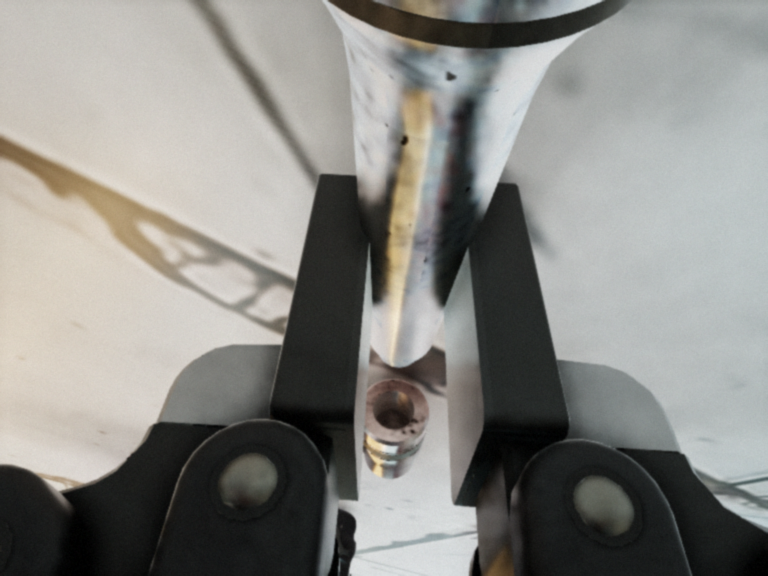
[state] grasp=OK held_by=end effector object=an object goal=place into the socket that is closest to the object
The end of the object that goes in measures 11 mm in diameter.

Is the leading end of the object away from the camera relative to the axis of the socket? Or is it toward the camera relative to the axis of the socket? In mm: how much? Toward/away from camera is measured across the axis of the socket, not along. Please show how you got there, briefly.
Leading end at (398, 345), socket at (393, 409)
Gap along the axis ≈ 34.5 mm
Pushed straight in, it lands at (393, 405)
Its miss has a component of 4.6 px away from the camera
Scale that way ≈ 3.07 px/mm
Offset = 4.6 / 3.07 = 1.5 mm
Answer: away, 1.5 mm

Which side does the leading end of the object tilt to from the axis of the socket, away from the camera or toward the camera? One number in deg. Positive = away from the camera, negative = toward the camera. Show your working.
If it were straight, the object would be seen about 31° from end-on
It's seen about 15° from end-on
Its tail end leans 31 - 15 = 16° toward the camera, so its leading end points away from the camera
Answer: 16

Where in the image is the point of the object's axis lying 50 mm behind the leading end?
(411, 264)

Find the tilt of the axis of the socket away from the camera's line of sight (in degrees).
24 degrees

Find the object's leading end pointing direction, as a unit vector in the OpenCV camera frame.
[-0.01, 0.36, 0.93]

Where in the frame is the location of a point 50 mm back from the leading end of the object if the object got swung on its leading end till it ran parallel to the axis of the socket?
(412, 192)
